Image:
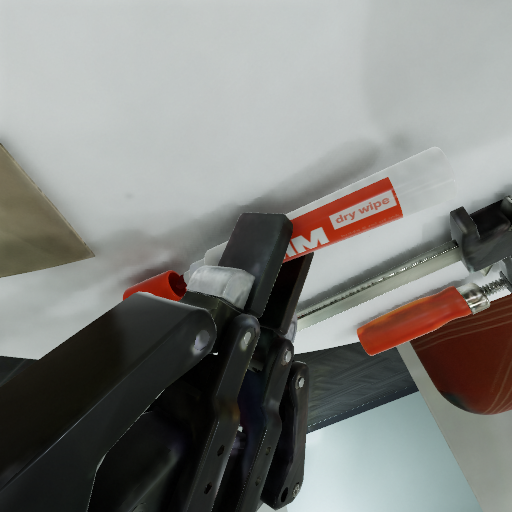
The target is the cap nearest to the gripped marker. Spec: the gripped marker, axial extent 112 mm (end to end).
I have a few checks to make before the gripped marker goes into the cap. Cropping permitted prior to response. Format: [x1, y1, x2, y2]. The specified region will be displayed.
[130, 200, 230, 300]
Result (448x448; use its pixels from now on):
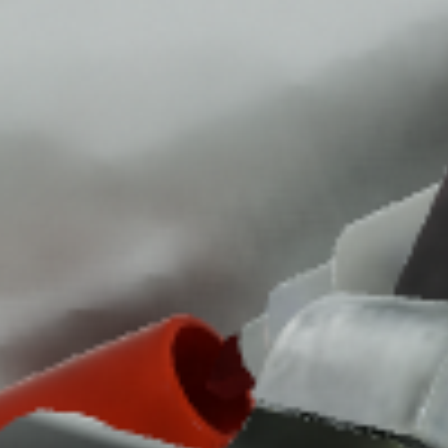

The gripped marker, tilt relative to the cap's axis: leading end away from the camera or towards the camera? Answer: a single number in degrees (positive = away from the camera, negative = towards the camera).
5.8

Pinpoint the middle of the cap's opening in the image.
(211, 379)

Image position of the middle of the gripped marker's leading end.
(216, 381)

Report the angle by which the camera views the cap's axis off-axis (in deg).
60.6°

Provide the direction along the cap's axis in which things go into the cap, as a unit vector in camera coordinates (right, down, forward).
[-0.86, 0.44, 0.25]

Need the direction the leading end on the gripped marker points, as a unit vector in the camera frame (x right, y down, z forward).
[-0.87, 0.36, 0.34]

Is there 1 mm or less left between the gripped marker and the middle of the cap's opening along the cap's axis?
yes

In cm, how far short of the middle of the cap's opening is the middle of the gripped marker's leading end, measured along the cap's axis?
0.04 cm

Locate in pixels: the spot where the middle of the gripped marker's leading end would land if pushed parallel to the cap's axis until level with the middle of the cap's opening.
(213, 382)
